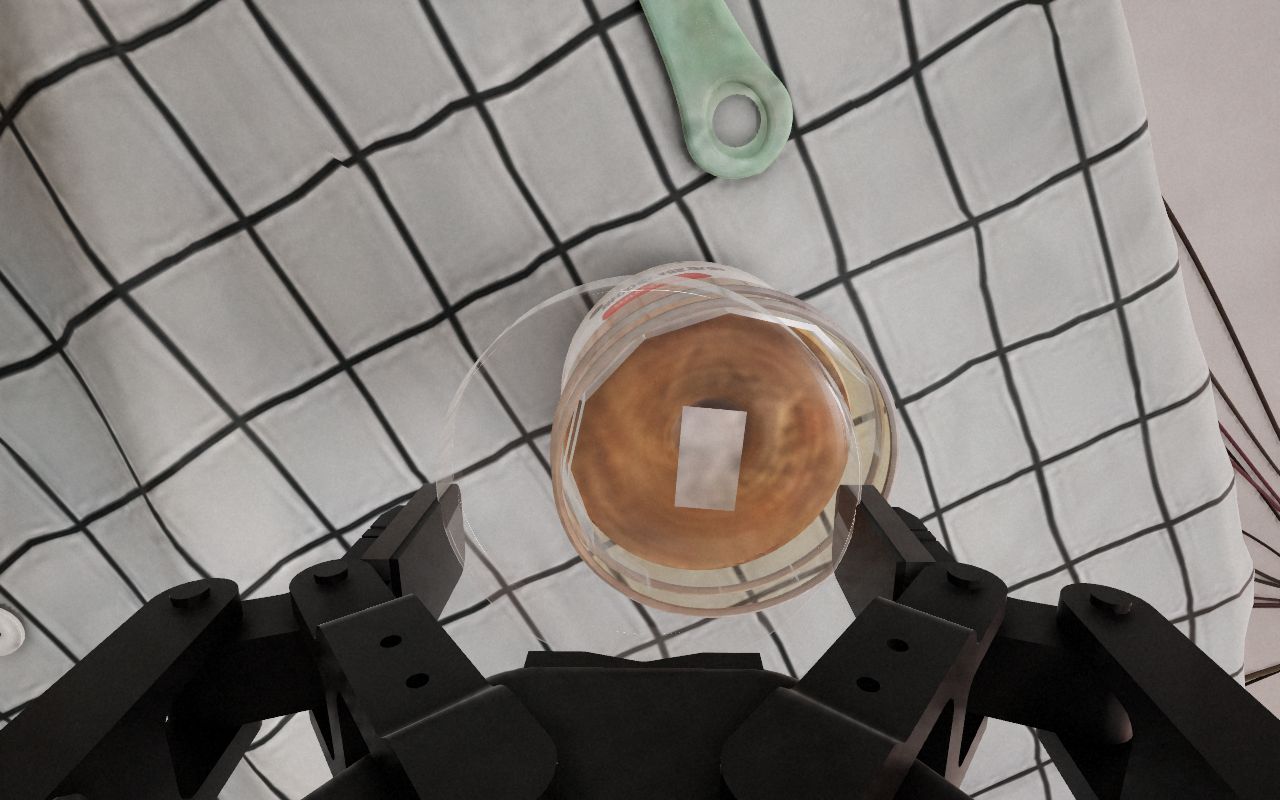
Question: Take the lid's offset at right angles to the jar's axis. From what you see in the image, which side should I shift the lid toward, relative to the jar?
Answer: The right

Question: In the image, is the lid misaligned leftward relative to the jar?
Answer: Yes

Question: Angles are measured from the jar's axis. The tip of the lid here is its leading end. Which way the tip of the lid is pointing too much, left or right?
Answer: It points too much to the right.

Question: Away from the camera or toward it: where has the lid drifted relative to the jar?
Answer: Toward it

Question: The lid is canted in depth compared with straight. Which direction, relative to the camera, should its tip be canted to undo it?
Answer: Toward the camera

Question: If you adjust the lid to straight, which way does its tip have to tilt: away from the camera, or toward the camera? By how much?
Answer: Toward the camera, 3 degrees
